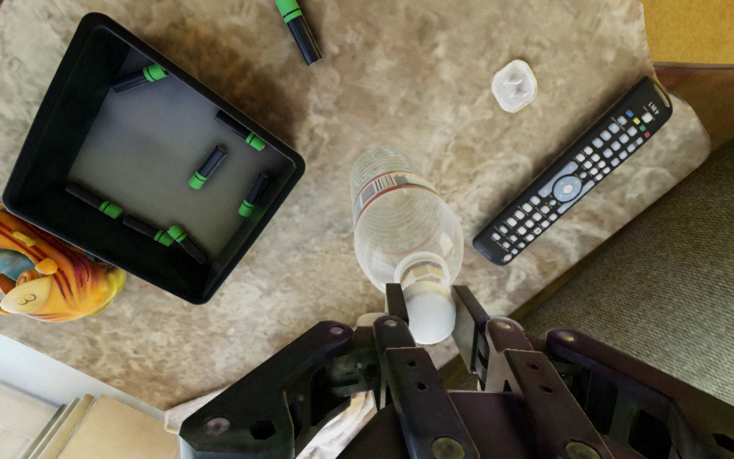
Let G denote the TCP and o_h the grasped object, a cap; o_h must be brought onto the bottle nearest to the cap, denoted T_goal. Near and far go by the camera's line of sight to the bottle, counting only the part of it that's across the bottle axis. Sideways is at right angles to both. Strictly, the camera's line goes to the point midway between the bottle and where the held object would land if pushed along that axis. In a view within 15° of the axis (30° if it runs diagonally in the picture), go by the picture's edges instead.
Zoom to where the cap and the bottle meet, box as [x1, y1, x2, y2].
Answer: [360, 240, 470, 350]
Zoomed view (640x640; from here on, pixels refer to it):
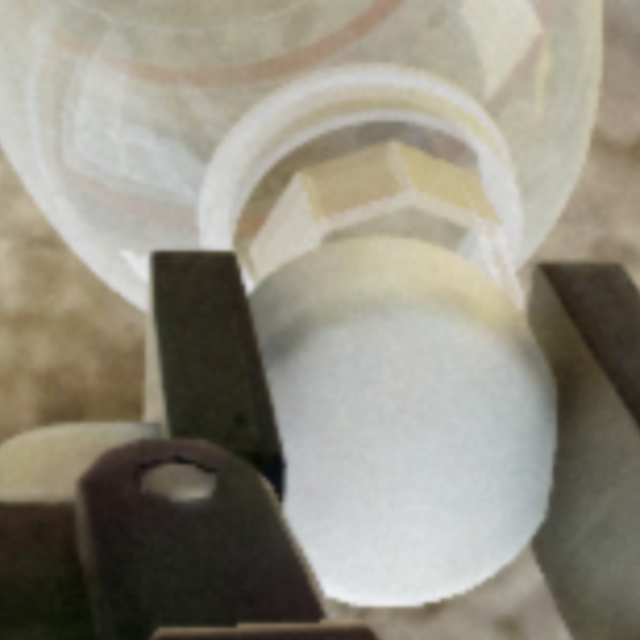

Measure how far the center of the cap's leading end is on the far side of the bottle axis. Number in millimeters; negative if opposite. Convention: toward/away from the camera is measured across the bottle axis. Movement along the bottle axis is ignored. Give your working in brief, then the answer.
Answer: Leading end at [373, 395], bottle at [395, 304]
Gap along the axis ≈ 5.7 mm
Pushed straight on, it lands at [358, 352]
Its miss has a component of 32.7 px to the far side
Scale that way ≈ 9.96 px/mm
Offset = 32.7 / 9.96 = 3.3 mm
Final answer: +3.3

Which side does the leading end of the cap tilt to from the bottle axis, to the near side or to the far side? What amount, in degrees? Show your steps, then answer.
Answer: If it were straight, the cap would be seen about 39° from end-on
It's seen about 25° from end-on
Its back end leans 39 - 25 = 14° to the near side, so its leading end points to the far side
Final answer: 14° to the far side

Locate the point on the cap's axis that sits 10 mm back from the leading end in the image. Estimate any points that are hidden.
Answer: [394, 450]

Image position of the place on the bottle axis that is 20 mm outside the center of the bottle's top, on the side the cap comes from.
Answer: [458, 463]

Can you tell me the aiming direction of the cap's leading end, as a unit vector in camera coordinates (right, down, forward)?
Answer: [-0.01, -0.20, 0.98]

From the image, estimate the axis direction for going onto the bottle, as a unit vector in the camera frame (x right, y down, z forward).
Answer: [-0.08, -0.42, 0.90]
